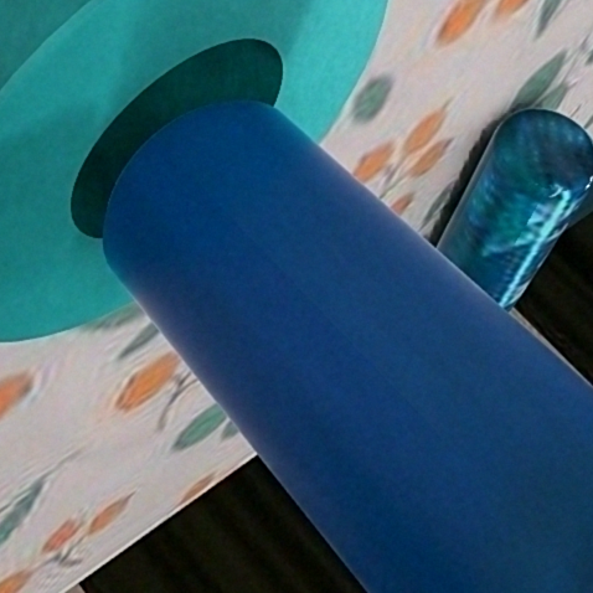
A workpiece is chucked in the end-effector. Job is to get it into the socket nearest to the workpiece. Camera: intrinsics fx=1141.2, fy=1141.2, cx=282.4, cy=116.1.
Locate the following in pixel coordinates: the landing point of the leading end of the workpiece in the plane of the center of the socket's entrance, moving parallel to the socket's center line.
(168, 158)

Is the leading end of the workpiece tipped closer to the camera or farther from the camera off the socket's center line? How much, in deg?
15.8° farther

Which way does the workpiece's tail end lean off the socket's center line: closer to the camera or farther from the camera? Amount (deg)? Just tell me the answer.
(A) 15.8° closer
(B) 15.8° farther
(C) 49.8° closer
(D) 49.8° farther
A

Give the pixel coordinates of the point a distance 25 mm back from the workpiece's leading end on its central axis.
(292, 290)

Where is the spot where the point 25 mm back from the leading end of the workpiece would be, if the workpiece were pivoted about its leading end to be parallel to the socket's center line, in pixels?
(303, 308)

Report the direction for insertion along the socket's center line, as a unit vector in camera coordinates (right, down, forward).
[-0.64, -0.65, 0.40]

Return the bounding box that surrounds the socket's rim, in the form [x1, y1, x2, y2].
[70, 38, 282, 238]

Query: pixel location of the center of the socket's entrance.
(181, 142)

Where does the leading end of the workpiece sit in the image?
(196, 189)

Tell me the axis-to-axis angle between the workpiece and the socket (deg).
15.9
